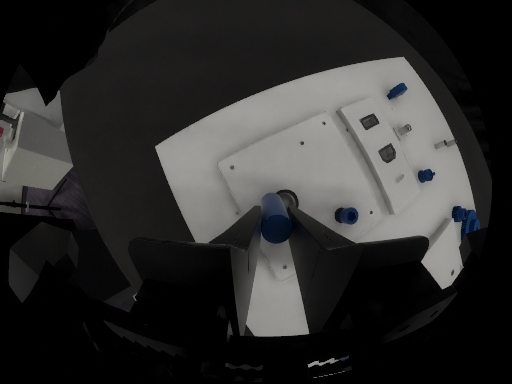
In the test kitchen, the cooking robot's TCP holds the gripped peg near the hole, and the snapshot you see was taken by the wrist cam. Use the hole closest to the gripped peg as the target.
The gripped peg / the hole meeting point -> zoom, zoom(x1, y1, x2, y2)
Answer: zoom(210, 170, 310, 270)
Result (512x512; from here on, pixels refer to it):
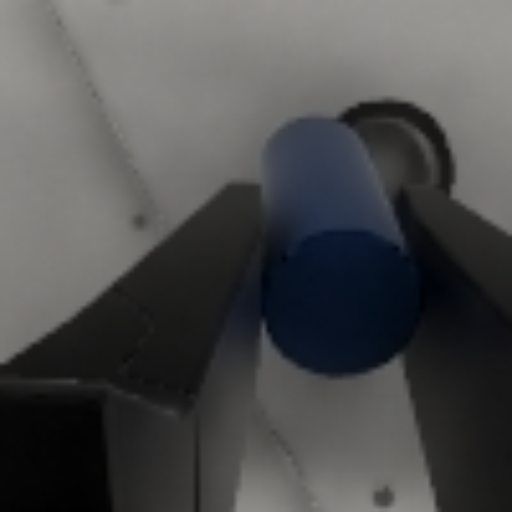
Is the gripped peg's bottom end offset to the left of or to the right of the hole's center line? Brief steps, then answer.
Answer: Leading end at [314, 167], hole at [384, 171]
Gap along the axis ≈ 3.3 mm
Pushed straight in, it lands at [312, 168]
Its miss has a component of 71.9 px left
Scale that way ≈ 6.53 px/mm
Offset = 71.9 / 6.53 = 11.0 mm
Answer: left
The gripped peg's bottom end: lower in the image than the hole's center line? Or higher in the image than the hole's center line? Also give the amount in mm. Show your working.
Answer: Leading end at [314, 167], hole at [384, 171]
Gap along the axis ≈ 3.3 mm
Pushed straight in, it lands at [312, 168]
Its miss has a component of 3.6 px toward the top of the picture
Scale that way ≈ 6.59 px/mm
Offset = 3.6 / 6.59 = 0.5 mm
Answer: higher, 0.5 mm
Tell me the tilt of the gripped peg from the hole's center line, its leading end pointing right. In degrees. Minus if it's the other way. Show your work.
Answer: Leading end at [314, 167]
30 mm back along its center line: [329, 236]
If it were straight, that would be at [336, 157]
The difference has a component of 6.7 px left
At about 8.5 px/mm, that's 6.7 / 8.5 = 0.8 mm
Its rear end leans asin(0.8 / 30) = 2° that way, so its leading end points right
Answer: 2
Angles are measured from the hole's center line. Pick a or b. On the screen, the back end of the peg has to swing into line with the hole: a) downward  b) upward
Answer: b
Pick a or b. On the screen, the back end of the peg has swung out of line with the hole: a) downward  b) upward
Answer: a
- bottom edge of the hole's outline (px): [384, 228]
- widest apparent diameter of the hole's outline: 112 px
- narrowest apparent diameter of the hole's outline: 109 px
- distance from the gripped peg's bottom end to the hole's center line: 11.0 mm
